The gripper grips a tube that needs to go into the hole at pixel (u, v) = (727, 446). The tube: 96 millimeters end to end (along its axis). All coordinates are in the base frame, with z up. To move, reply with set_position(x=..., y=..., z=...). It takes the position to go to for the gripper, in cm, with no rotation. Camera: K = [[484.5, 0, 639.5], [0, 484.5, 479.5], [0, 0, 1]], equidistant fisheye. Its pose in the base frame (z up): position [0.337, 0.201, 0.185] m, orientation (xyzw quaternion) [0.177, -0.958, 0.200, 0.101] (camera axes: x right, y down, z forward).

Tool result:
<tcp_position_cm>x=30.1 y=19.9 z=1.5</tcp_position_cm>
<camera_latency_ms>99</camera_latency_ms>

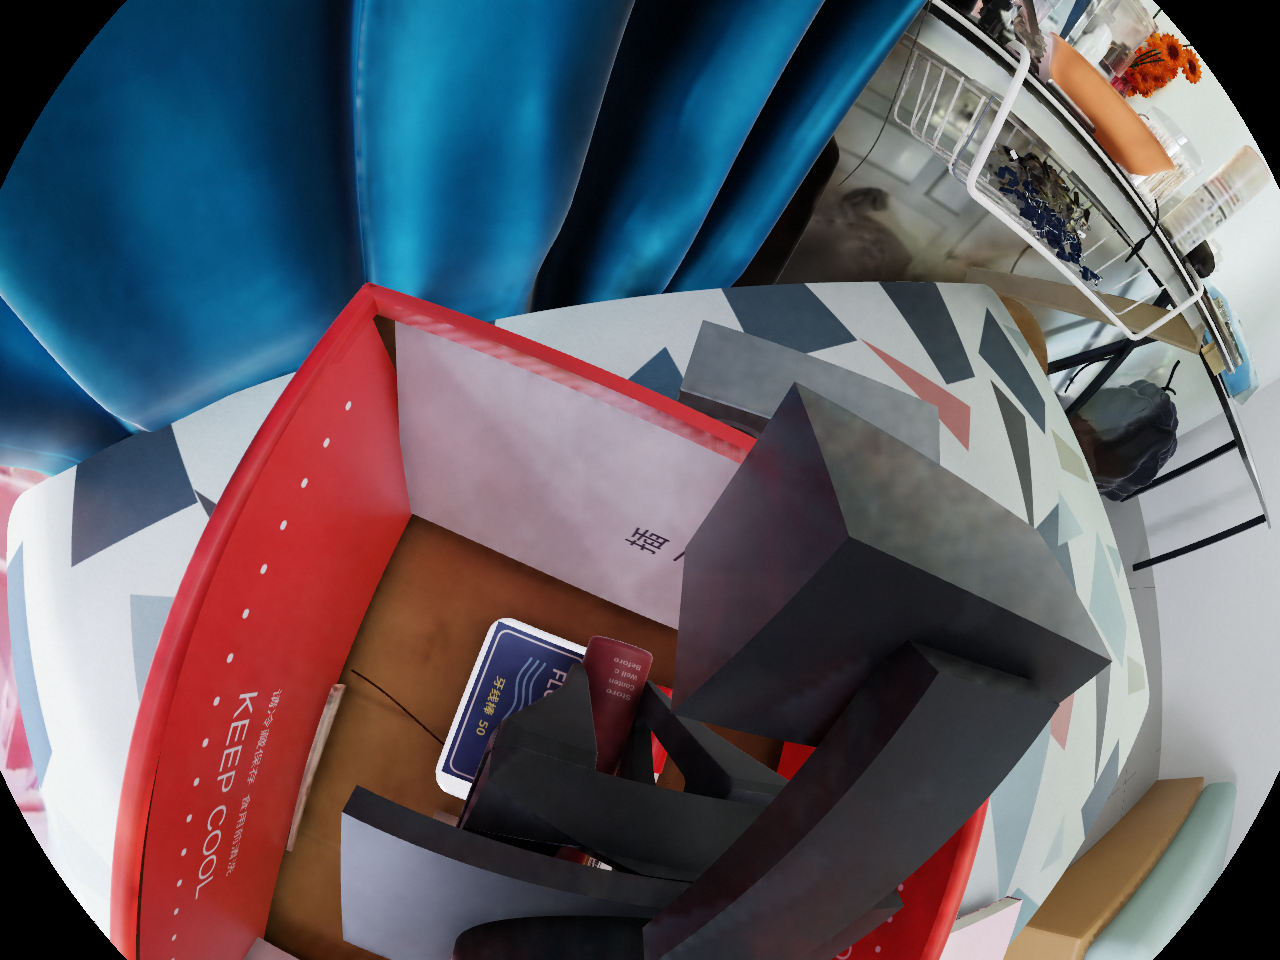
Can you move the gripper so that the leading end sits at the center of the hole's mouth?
set_position(x=29.1, y=12.3, z=3.7)
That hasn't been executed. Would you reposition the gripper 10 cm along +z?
set_position(x=30.1, y=19.9, z=11.5)
